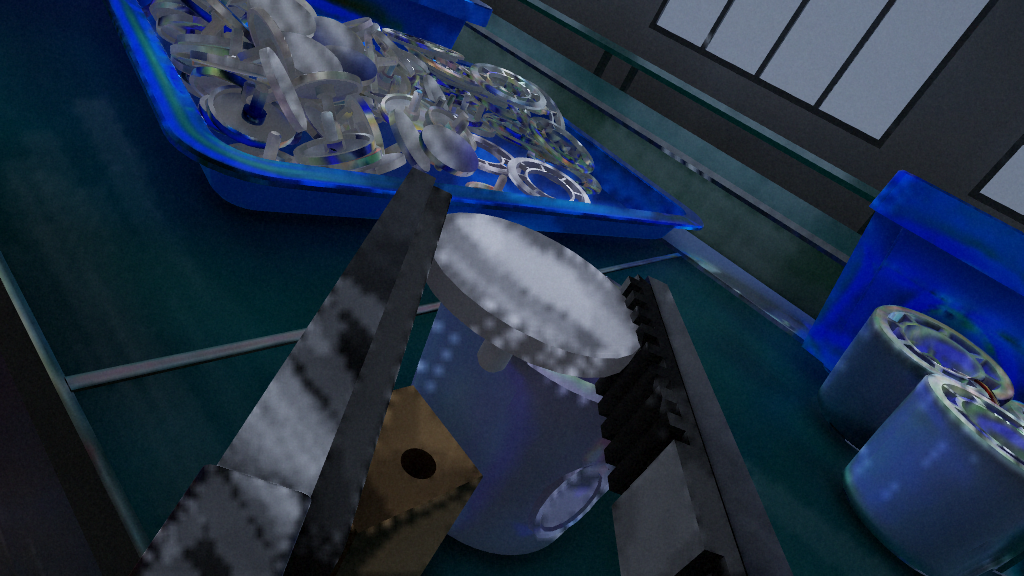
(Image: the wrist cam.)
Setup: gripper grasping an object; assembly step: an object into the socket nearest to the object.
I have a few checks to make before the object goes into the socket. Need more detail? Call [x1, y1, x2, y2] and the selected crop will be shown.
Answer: [260, 156, 680, 576]
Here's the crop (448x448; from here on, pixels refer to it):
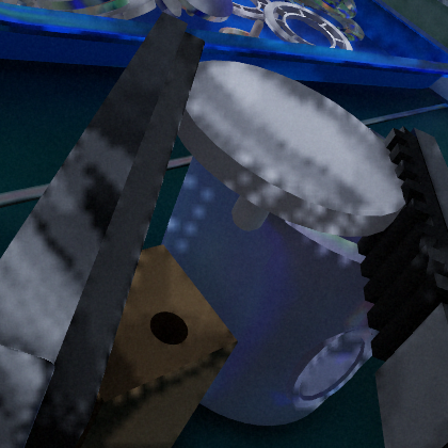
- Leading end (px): [243, 222]
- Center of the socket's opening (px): [169, 327]
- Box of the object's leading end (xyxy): [228, 211, 258, 234]
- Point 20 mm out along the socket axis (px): [216, 240]
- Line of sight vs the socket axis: 44.0°
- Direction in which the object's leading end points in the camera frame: [-0.44, 0.80, 0.42]
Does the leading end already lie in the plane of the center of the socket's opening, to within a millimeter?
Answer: No
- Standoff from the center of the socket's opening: 27.2 mm
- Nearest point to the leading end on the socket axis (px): [236, 204]
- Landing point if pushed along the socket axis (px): [173, 347]
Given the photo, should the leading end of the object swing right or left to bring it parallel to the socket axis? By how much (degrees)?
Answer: Right, 0.4°
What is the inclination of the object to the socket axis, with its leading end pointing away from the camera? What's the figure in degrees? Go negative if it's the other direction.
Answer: -1.8
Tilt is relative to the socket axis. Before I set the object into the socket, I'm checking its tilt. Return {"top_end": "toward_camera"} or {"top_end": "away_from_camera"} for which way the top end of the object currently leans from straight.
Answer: {"top_end": "away_from_camera"}
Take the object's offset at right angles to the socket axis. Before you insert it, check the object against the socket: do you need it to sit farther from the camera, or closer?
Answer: Farther
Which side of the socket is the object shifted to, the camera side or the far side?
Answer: The camera side, 3.1 mm.
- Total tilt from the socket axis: 1.9°
